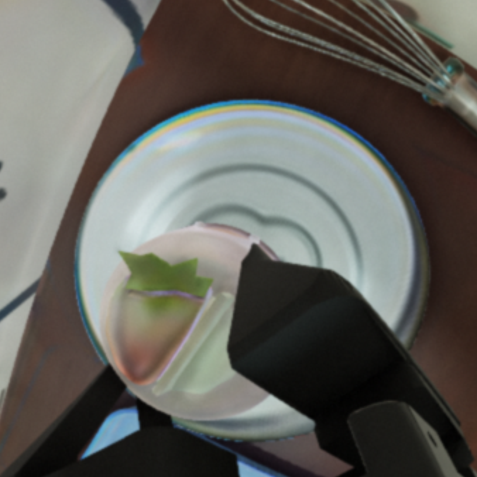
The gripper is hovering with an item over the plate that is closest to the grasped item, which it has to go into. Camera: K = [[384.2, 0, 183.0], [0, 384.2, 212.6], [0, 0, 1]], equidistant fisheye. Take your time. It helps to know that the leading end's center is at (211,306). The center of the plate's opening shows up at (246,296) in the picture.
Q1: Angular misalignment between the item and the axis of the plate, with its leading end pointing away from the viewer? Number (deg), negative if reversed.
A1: 1
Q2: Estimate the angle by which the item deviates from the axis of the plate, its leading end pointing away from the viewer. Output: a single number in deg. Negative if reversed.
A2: 1
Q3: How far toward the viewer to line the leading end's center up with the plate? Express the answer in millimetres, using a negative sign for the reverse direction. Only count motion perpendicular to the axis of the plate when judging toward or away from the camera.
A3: -10.5
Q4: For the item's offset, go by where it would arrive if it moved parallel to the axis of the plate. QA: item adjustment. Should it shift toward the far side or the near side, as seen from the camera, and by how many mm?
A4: Far side, 10.5 mm
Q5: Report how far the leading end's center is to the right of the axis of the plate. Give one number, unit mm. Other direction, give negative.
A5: -13.5
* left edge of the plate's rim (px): (80,236)
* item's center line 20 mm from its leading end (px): (198,324)
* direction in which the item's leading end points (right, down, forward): [0.28, -0.09, 0.96]
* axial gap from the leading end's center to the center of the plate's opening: 52.1 mm
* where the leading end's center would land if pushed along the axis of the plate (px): (228,270)
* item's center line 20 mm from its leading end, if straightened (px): (201,326)
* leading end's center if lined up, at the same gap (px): (234,339)
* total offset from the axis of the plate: 17.2 mm
